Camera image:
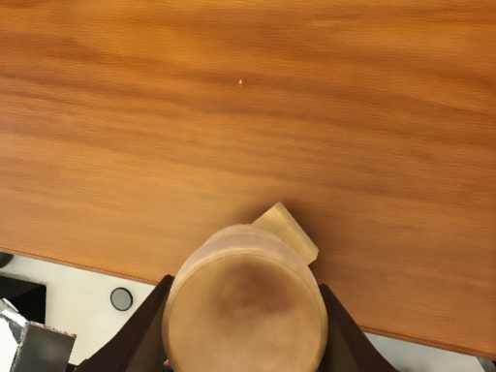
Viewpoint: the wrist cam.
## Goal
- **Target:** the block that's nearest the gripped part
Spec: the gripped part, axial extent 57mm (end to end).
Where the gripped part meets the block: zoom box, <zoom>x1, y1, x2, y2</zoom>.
<zoom>110, 82, 400, 372</zoom>
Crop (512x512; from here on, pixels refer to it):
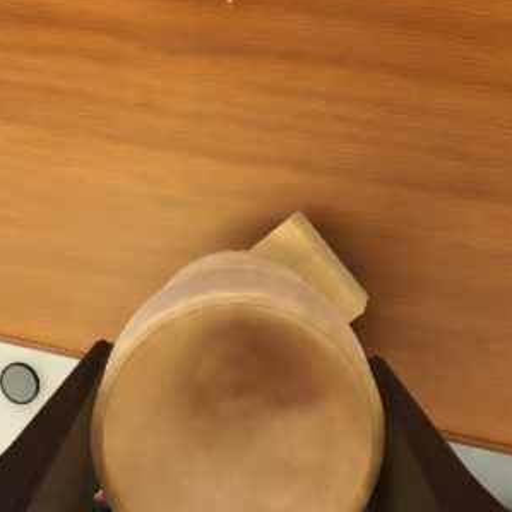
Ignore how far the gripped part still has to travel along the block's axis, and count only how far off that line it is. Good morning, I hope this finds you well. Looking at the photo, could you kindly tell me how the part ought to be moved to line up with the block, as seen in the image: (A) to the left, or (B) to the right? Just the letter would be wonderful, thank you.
B
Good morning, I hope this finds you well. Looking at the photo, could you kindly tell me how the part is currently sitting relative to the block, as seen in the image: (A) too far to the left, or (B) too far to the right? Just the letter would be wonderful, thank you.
A
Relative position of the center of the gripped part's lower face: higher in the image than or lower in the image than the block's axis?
lower
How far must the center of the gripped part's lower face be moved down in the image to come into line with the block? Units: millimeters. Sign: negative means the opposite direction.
-7.5
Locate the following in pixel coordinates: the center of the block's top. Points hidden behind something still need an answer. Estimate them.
[280, 299]
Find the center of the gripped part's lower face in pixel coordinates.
[236, 335]
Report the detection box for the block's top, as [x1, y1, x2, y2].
[200, 216, 366, 380]
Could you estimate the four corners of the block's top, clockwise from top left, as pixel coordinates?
[200, 287], [289, 216], [366, 312], [272, 380]
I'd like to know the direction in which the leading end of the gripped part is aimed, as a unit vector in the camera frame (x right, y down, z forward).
[-0.02, -0.07, 1.00]
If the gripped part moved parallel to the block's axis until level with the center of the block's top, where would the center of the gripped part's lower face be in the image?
[243, 327]
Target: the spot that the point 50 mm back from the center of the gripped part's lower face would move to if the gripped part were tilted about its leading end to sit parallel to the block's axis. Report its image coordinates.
[160, 422]
